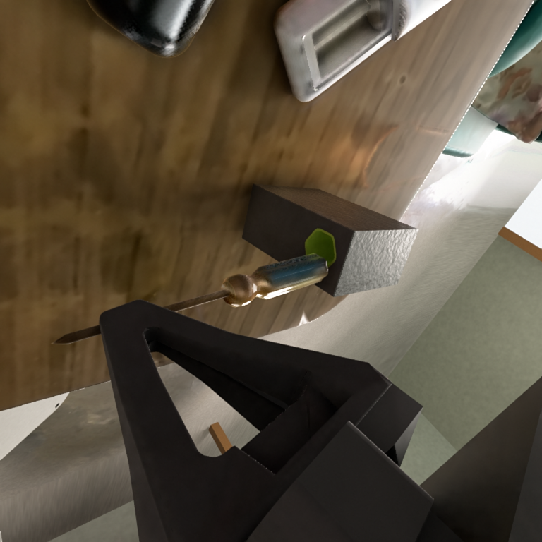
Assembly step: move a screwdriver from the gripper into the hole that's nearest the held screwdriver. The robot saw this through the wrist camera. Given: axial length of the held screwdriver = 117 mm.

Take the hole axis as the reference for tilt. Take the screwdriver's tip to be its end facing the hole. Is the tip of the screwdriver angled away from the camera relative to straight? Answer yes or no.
yes
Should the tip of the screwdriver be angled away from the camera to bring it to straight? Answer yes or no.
no
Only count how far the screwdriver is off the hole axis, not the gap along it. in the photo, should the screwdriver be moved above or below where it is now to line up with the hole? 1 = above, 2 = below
1
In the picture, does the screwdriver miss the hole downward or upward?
It misses downward in the picture.
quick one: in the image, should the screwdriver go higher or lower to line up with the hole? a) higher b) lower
a
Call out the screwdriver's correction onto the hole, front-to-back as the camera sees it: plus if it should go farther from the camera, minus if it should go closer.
+1.3 mm
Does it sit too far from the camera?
No.
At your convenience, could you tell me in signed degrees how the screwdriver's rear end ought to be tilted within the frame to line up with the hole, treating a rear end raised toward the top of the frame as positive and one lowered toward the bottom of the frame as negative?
+6°
